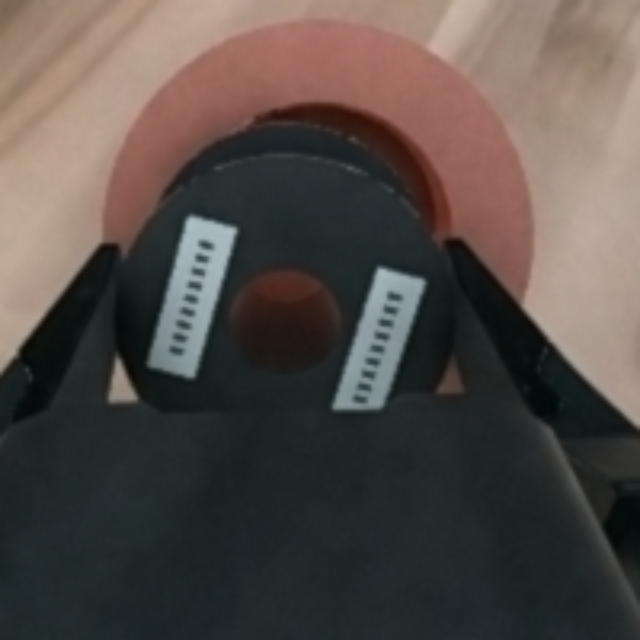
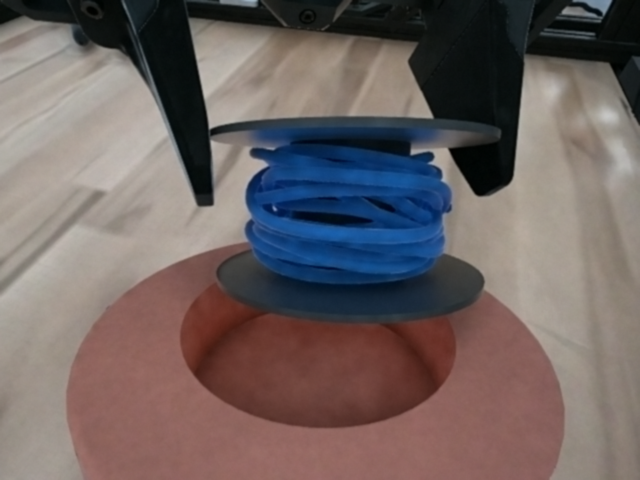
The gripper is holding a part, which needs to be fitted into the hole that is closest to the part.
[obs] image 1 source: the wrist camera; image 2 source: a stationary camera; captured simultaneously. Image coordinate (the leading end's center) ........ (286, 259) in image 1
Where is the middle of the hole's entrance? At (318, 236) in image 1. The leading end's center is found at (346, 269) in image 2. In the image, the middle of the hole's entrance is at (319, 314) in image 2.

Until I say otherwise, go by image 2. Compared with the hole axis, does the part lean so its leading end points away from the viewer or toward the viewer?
Toward

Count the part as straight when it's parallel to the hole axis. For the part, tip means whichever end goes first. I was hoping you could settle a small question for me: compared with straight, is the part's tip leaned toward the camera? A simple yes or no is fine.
Yes

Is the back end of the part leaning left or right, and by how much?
Left, 3°

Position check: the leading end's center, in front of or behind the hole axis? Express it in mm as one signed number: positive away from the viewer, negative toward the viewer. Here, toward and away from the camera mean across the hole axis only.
6.9

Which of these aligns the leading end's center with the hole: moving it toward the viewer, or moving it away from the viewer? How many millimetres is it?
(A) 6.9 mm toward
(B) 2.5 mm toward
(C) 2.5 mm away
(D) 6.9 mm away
A

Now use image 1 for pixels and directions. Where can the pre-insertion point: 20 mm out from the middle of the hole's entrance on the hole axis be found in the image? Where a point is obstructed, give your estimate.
(321, 247)

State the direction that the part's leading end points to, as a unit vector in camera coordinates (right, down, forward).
[0.01, -0.19, 0.98]

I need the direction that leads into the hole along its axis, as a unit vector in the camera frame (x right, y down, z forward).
[0.00, 0.00, 1.00]

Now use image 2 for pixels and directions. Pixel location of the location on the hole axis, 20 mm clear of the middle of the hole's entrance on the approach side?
(322, 248)

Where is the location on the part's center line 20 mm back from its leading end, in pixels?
(348, 199)

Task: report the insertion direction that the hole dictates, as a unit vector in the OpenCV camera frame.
[-0.05, 0.92, 0.38]

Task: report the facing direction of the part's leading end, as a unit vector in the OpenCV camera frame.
[-0.01, 0.98, 0.20]

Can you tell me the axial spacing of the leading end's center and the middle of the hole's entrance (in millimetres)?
10.9

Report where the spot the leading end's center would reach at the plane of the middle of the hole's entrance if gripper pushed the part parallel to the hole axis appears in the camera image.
(343, 302)

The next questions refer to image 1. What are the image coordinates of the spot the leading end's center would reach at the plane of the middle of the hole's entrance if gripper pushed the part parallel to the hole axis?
(286, 252)

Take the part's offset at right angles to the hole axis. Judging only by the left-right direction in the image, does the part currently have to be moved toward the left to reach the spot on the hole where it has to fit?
No
